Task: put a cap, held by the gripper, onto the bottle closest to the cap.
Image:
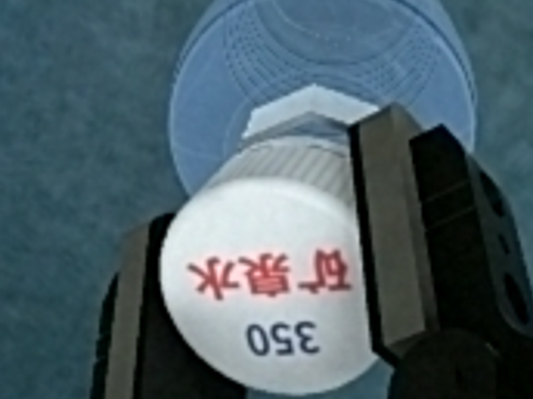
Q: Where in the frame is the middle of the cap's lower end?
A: (307, 242)
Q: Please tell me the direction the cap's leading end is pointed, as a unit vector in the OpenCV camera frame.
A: [0.31, -0.15, 0.94]
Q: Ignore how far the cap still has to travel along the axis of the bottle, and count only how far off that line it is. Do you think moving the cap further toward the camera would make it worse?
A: No
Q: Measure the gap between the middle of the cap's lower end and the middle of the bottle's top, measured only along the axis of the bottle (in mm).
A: 5.9
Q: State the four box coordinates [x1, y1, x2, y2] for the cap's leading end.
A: [200, 136, 420, 340]
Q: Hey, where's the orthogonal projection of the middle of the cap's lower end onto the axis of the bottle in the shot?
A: (311, 214)
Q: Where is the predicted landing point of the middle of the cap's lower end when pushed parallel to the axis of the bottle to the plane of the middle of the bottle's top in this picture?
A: (309, 225)
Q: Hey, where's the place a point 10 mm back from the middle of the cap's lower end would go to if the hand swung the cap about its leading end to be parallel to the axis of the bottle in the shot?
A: (303, 275)
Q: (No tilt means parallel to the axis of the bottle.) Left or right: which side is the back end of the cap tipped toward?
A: Left
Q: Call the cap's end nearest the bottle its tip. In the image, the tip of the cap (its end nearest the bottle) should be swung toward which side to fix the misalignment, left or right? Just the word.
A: left
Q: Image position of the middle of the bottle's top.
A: (313, 198)
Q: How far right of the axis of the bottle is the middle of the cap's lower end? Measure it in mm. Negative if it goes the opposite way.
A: -0.2
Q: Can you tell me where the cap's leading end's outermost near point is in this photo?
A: (319, 137)
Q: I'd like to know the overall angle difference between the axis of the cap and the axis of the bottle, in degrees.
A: 13
